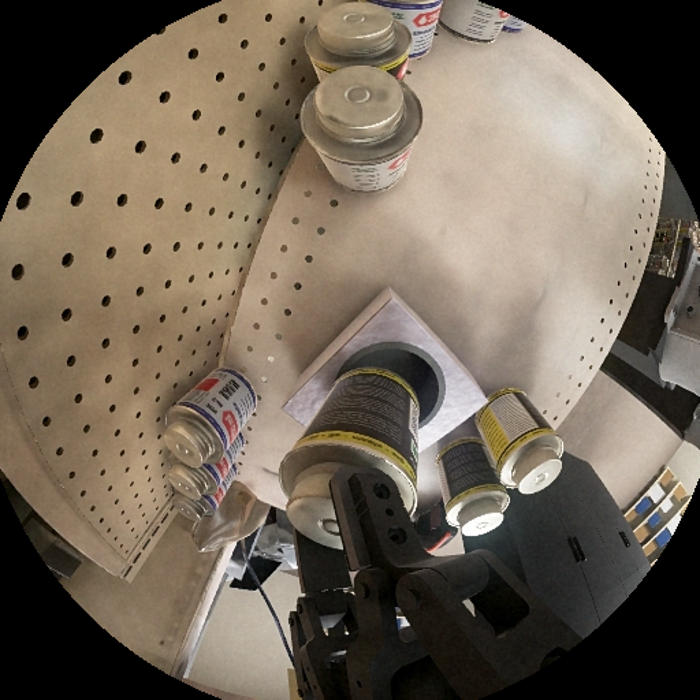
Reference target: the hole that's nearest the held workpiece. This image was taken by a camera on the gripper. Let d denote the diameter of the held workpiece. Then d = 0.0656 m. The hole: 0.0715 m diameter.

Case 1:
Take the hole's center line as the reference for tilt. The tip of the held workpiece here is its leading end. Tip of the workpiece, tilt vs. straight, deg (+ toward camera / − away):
-3.7°
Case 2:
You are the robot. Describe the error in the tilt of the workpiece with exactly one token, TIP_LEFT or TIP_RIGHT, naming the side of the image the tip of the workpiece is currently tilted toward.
TIP_RIGHT
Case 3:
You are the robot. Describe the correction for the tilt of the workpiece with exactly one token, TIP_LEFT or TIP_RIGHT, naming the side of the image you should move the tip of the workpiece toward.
TIP_LEFT
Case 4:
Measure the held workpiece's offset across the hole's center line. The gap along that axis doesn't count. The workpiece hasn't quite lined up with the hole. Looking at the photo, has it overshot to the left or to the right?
It has overshot to the left.
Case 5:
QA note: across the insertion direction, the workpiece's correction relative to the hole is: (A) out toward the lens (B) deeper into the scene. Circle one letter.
A
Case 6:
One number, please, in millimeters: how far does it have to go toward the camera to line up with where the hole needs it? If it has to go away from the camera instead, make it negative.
+6.0 mm
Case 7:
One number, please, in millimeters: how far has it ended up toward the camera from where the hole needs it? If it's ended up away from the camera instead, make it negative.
-6.0 mm
